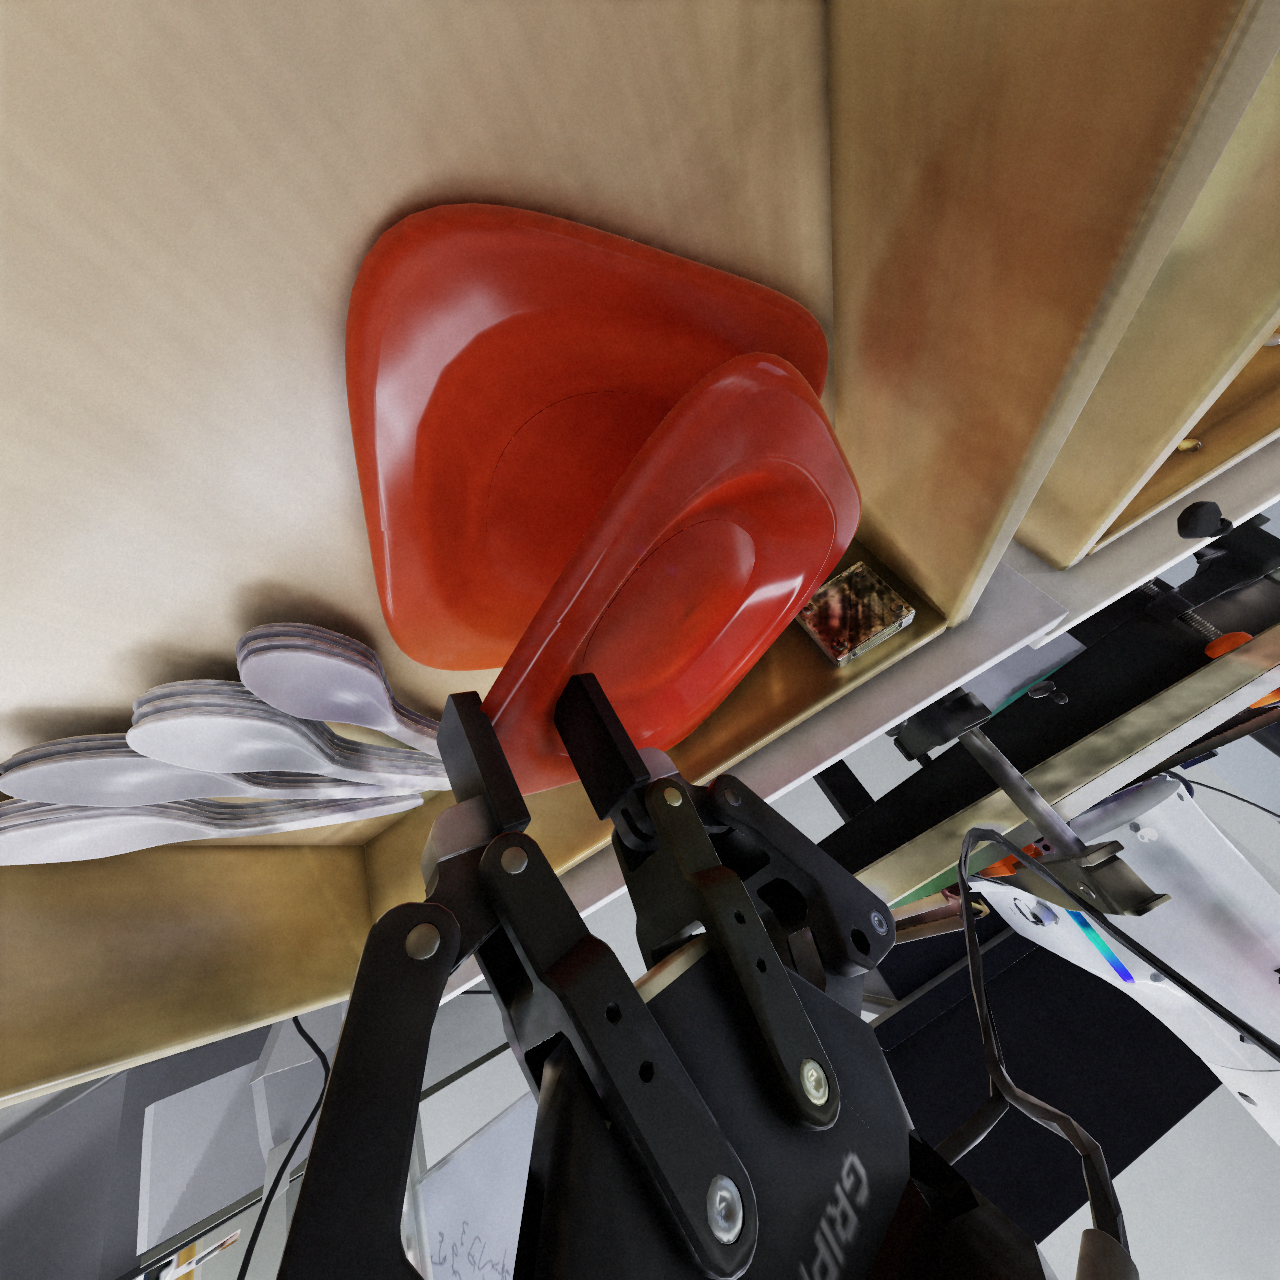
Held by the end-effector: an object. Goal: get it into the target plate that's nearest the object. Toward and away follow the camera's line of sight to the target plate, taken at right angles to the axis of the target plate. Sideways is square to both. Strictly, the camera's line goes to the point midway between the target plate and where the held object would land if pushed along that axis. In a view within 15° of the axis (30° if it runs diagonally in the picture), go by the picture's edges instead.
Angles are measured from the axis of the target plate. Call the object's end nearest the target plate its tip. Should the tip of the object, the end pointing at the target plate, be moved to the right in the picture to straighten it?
Yes

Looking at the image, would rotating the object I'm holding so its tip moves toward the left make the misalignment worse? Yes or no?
Yes

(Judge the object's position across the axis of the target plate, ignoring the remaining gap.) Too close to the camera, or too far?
Too far.

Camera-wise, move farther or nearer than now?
Nearer

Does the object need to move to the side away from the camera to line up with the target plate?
No

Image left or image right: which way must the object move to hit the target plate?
Image left
